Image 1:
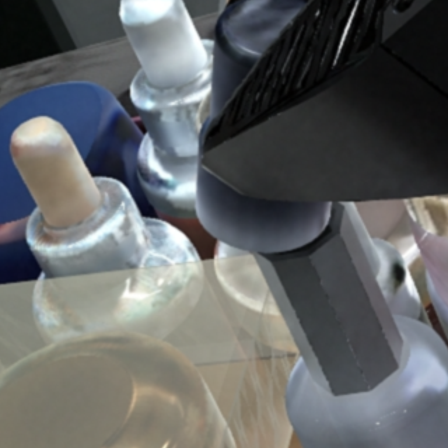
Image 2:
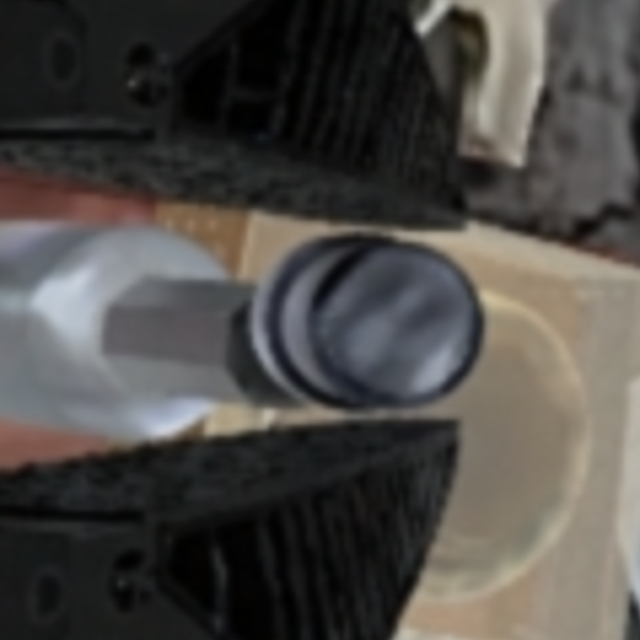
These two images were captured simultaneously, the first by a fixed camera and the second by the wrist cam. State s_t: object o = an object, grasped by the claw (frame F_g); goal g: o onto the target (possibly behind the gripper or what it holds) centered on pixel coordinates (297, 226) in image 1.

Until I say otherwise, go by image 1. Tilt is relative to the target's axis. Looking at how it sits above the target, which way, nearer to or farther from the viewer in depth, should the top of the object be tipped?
Away from the viewer

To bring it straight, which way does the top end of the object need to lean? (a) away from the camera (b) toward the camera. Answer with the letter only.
a

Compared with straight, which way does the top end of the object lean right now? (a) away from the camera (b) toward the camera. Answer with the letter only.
b

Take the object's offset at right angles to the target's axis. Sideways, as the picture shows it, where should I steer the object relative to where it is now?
Further right

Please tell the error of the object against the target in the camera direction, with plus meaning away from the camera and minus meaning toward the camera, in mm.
-3 mm

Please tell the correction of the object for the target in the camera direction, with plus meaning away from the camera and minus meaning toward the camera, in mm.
+3 mm

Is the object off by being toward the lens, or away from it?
Toward the lens, 3 mm.

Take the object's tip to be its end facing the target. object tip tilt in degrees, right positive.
-22
